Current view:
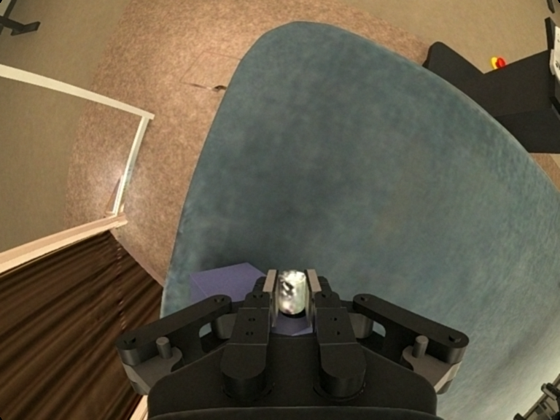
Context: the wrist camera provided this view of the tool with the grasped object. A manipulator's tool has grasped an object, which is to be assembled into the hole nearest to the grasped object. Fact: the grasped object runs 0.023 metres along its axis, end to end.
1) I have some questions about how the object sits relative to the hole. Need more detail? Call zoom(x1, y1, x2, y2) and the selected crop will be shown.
zoom(250, 240, 350, 340)
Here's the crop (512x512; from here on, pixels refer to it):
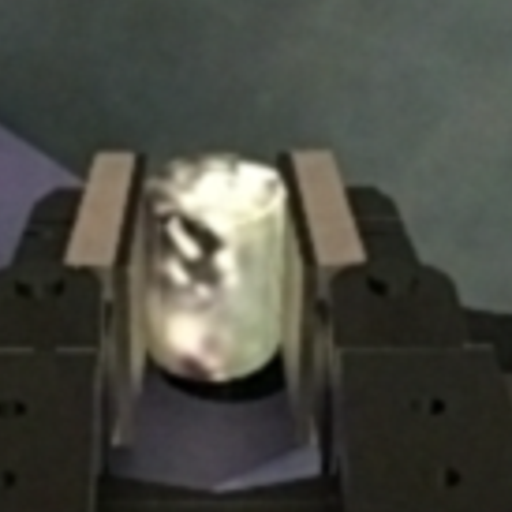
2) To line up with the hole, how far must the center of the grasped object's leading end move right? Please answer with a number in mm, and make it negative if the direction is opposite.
2.1
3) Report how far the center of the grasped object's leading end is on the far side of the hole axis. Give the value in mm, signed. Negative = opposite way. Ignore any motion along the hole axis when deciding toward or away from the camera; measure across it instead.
-0.9
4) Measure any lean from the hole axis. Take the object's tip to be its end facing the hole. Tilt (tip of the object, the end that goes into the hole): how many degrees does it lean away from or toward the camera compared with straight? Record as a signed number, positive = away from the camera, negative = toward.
5.5°
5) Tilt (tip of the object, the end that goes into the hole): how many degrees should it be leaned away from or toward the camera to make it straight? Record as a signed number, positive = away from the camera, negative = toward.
-5.5°
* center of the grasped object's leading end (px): x=213, y=339
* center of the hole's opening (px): x=227, y=361
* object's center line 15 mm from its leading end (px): x=214, y=242
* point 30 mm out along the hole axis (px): x=248, y=152
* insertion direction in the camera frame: [-0.06, 0.98, 0.19]
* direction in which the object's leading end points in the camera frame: [0.01, 0.96, 0.27]
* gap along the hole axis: 3.8 mm
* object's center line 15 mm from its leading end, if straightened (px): x=223, y=237
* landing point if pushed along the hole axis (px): x=210, y=363
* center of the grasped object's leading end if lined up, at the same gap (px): x=230, y=337
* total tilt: 6.5 degrees
